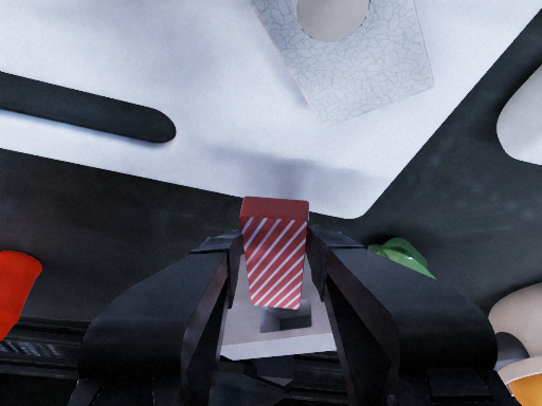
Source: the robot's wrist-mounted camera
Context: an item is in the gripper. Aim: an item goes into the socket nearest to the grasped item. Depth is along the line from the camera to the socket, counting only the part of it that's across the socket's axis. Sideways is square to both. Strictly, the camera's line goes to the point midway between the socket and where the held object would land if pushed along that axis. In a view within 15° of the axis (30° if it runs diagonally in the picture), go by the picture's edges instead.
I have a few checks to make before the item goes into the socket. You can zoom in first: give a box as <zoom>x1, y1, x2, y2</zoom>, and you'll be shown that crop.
<zoom>110, 110, 370, 370</zoom>
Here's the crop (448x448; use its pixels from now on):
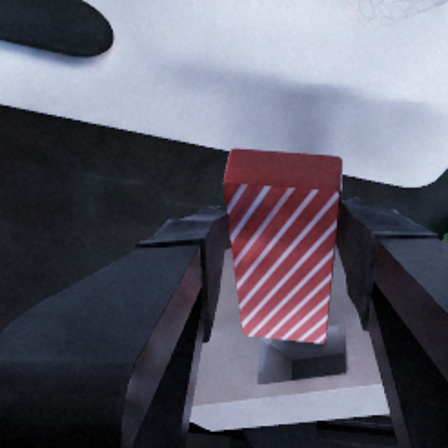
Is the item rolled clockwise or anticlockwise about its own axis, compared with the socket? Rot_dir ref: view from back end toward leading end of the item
clockwise
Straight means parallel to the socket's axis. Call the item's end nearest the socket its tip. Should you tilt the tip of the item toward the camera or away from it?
toward
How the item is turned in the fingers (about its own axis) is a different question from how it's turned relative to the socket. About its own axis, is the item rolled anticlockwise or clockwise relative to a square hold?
clockwise
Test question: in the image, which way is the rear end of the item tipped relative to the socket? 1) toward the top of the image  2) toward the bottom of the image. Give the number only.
1
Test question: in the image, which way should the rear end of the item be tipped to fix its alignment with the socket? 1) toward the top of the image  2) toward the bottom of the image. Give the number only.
2
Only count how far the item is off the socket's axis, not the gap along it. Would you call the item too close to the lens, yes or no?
No
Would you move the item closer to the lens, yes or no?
Yes
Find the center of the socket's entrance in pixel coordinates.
[301, 354]
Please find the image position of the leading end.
[285, 325]
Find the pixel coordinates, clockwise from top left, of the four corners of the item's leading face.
[247, 306], [327, 314], [325, 344], [242, 336]
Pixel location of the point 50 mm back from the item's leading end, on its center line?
[284, 235]
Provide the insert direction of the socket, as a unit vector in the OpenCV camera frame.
[0.48, 0.54, 0.69]
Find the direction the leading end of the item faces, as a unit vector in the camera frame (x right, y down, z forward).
[0.02, 0.64, 0.77]
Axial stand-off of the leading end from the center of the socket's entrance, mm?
10.4 mm
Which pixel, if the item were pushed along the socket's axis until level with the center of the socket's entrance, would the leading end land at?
[300, 337]
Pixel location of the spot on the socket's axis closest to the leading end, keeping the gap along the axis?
[285, 343]
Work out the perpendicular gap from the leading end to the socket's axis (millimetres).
5.7 mm
